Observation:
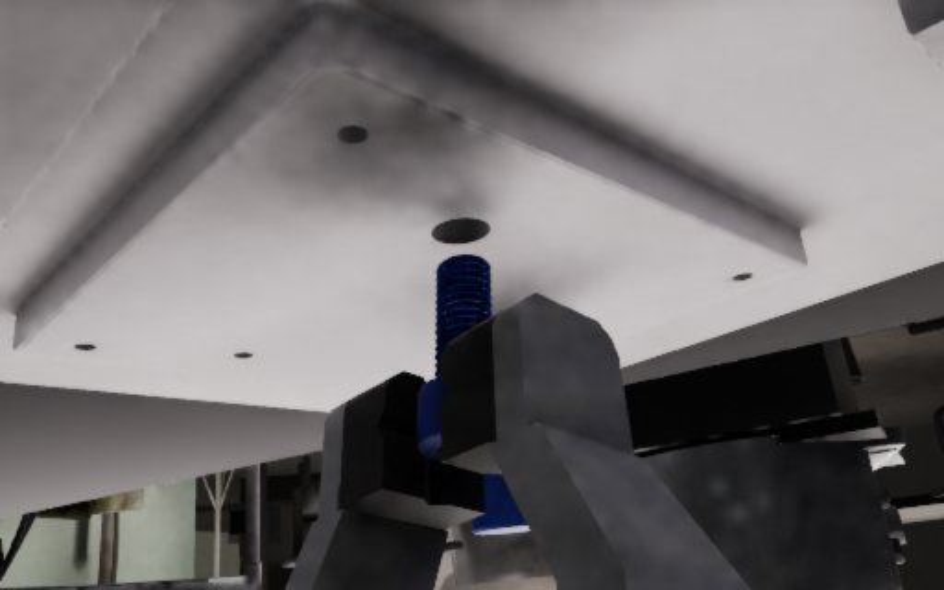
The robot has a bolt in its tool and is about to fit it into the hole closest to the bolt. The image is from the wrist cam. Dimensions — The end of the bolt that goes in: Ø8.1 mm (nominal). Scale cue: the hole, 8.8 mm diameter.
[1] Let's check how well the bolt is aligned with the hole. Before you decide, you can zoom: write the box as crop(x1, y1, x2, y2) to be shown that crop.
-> crop(350, 170, 580, 400)
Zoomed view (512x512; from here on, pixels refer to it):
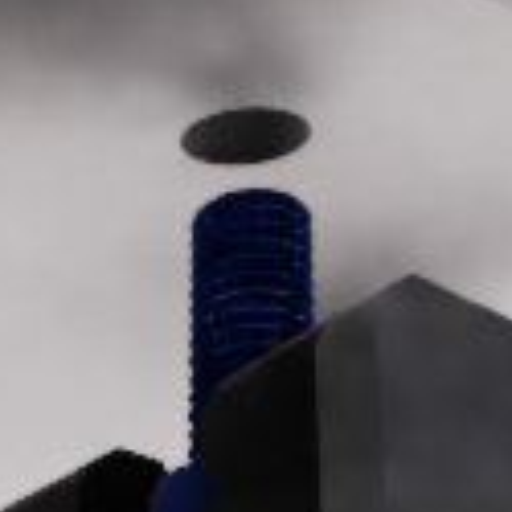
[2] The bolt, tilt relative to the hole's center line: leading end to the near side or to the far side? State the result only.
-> far side
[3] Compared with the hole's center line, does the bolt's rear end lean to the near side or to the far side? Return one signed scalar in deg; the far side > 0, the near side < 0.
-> -11
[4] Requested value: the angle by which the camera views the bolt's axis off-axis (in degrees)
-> 56°
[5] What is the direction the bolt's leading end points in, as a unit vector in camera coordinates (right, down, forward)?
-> [-0.01, -0.85, 0.52]
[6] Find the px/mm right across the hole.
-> 14.4
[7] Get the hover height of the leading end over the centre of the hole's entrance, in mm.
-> 6.7 mm
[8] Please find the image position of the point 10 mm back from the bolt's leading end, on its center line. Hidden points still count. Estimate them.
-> (252, 348)
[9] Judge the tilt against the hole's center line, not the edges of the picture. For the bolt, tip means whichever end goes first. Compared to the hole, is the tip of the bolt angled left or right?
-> Right.
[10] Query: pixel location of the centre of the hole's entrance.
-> (245, 138)
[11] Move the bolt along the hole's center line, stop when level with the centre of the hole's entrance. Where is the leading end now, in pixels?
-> (242, 127)
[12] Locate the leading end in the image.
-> (251, 218)
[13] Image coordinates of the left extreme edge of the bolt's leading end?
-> (190, 220)
